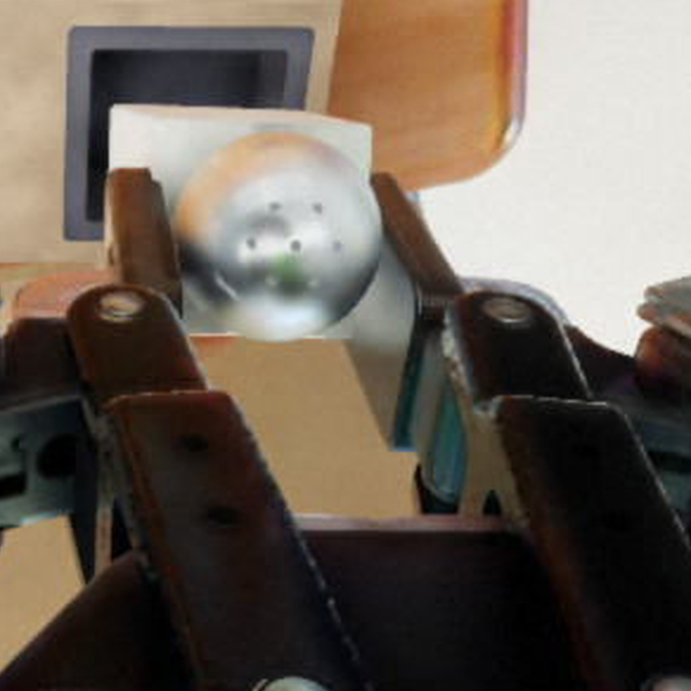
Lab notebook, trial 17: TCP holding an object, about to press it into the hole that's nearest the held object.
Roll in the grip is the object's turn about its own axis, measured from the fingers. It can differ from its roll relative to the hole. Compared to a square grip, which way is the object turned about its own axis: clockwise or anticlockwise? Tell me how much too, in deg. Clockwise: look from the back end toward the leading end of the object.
Clockwise, 1.0°
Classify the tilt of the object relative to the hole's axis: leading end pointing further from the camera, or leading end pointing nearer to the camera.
Further
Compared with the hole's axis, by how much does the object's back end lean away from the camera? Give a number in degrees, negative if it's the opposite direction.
-26.0
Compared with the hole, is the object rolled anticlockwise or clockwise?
Clockwise
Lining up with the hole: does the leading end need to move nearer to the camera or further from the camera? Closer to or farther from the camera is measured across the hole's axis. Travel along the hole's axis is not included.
Nearer
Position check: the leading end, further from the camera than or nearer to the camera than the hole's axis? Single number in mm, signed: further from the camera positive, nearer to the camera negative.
6.9
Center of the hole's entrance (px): [183, 139]
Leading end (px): [204, 205]
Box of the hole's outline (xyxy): [85, 49, 289, 222]
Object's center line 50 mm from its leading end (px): [251, 226]
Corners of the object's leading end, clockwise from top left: [110, 103], [305, 111], [295, 304], [103, 298]
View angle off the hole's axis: 28.2°
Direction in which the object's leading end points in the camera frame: [-0.04, -0.10, 0.99]
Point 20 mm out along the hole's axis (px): [199, 192]
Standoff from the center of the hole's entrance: 13.3 mm
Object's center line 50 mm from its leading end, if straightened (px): [256, 378]
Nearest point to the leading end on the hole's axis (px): [194, 173]
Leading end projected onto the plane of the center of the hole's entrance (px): [193, 170]
